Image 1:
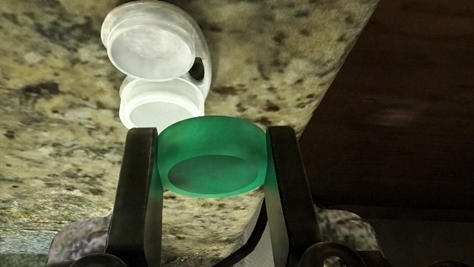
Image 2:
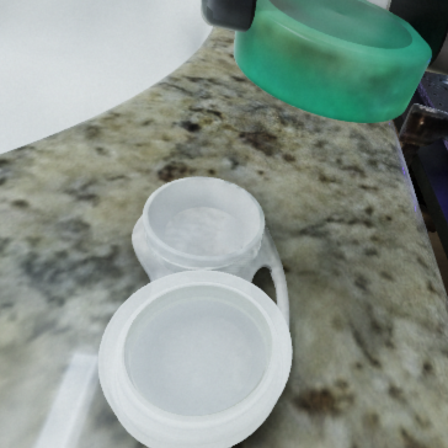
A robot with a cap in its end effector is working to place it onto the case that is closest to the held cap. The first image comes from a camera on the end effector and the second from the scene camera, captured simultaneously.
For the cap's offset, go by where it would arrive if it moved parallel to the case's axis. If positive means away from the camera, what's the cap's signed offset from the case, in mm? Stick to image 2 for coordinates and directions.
+5.0 mm

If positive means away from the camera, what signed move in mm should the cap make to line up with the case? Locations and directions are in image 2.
-5.0 mm

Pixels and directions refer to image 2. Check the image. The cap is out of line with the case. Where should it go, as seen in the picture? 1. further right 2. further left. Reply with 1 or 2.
2
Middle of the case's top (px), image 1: (151, 56)
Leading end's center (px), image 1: (212, 145)
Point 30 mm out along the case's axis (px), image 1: (144, 140)
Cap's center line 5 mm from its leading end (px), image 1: (212, 162)
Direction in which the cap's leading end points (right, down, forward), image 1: [-0.05, -0.86, 0.51]
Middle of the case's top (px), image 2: (206, 214)
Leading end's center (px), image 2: (323, 74)
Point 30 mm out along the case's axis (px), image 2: (211, 79)
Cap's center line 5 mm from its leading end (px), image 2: (332, 42)
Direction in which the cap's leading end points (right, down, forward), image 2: [-0.24, 0.62, 0.75]
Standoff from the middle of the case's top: 33.0 mm
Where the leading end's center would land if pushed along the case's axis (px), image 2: (285, 213)
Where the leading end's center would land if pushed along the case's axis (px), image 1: (212, 51)
